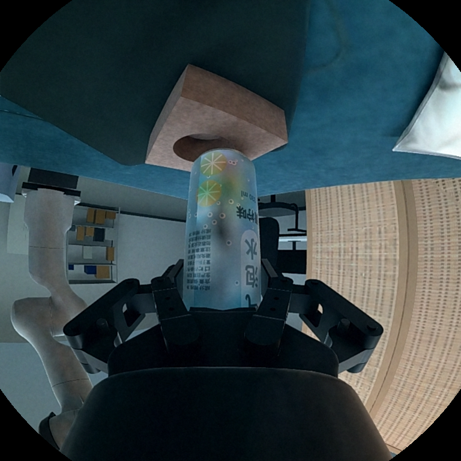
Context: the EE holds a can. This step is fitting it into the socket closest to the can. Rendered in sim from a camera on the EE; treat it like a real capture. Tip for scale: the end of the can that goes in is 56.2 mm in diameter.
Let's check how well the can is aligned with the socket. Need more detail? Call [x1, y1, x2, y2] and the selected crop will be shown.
[100, 90, 340, 330]
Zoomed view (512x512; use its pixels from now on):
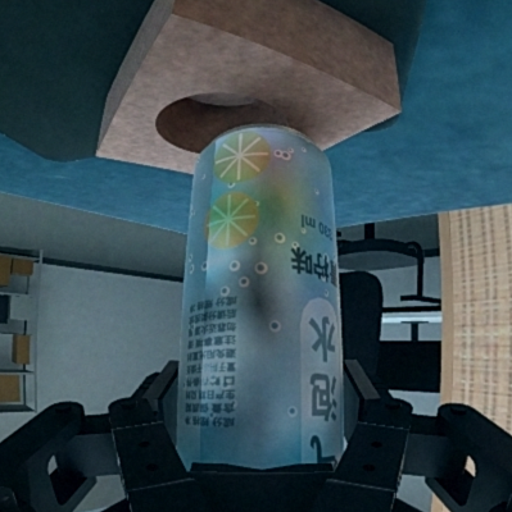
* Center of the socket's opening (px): [221, 128]
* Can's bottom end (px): [262, 160]
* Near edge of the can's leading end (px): [267, 122]
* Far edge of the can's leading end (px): [258, 190]
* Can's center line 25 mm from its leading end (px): [261, 212]
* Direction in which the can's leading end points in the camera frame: [0.00, -0.96, 0.29]
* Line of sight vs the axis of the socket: 61.5°
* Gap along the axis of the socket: 14.5 mm
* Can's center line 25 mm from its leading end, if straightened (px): [260, 217]
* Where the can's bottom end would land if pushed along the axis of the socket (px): [263, 130]
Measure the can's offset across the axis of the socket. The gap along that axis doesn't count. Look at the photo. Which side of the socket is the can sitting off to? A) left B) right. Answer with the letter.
B
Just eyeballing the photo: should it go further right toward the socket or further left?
It should go further left.
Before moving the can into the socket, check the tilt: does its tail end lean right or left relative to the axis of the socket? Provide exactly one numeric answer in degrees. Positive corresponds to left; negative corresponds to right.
+0.3
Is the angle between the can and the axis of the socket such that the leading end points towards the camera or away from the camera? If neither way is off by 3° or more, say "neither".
Away
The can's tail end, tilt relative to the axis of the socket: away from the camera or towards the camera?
Towards
